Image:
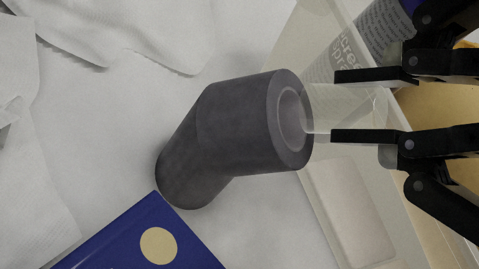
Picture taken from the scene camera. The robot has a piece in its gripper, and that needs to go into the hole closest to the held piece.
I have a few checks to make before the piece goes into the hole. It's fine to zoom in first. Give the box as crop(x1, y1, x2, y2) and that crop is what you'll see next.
crop(260, 10, 410, 160)
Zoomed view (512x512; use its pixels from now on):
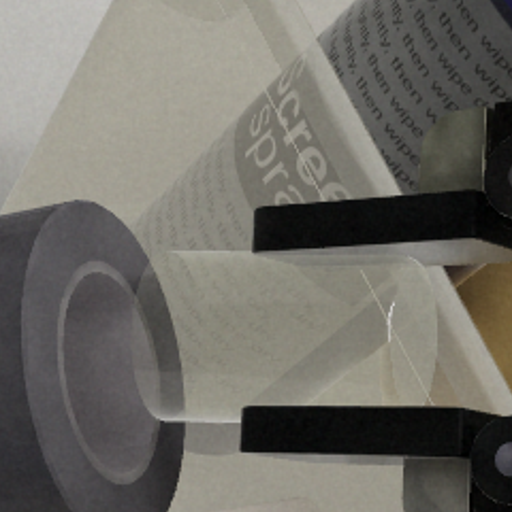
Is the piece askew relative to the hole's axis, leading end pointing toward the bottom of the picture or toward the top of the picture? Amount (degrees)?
9 degrees up
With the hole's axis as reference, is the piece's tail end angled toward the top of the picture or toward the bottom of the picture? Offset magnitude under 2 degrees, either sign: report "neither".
down
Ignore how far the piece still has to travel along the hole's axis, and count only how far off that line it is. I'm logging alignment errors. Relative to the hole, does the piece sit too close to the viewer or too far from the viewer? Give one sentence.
It sits too far from the viewer.
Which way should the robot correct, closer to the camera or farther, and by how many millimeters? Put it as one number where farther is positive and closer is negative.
-14.6 mm
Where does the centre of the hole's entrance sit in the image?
(111, 372)
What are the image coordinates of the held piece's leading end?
(167, 335)
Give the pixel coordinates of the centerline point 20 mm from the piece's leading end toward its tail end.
(290, 337)
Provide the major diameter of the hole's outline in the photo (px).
203
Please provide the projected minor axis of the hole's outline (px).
89
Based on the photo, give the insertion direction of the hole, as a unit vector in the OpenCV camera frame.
[-0.85, 0.12, 0.51]
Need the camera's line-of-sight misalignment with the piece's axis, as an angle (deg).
66
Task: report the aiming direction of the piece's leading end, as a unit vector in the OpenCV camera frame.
[-0.86, -0.03, 0.51]
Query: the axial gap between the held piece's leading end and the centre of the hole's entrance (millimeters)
3.4
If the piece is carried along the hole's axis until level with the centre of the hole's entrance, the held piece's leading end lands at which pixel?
(147, 339)
